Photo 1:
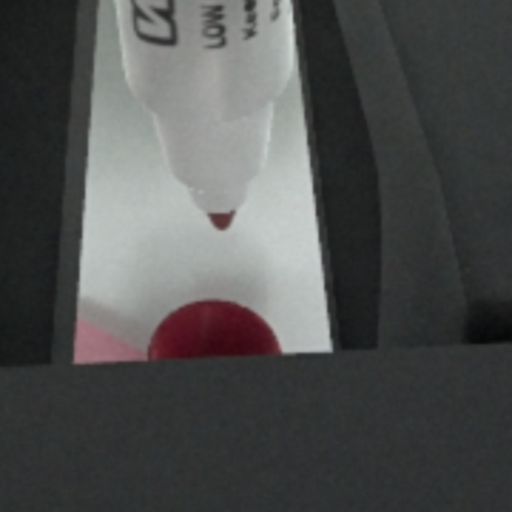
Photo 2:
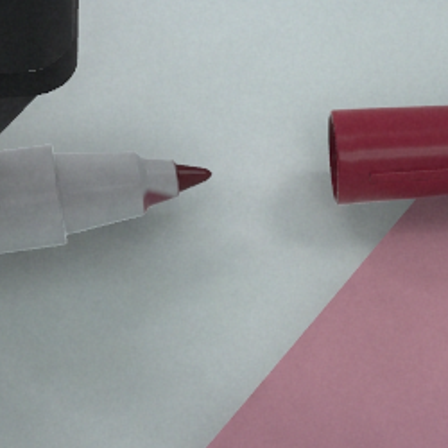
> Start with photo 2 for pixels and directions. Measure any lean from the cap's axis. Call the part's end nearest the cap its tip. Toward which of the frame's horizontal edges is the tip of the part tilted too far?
Toward the top edge
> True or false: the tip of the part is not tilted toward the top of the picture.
False
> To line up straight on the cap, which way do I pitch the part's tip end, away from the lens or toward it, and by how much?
Toward the lens, 4.5°
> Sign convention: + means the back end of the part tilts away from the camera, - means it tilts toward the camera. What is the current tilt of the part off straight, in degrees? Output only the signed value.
-4.5
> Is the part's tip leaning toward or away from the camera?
It's leaning away from the camera.
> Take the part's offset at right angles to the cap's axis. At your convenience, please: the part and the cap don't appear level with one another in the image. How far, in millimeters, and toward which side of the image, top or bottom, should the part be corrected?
Toward the top, 1.3 mm
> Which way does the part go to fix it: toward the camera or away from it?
Toward the camera, 1.5 mm.
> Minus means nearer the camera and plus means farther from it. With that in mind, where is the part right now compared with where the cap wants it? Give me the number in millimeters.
+1.5 mm
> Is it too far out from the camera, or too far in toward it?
Too far out from the camera, 1.5 mm.
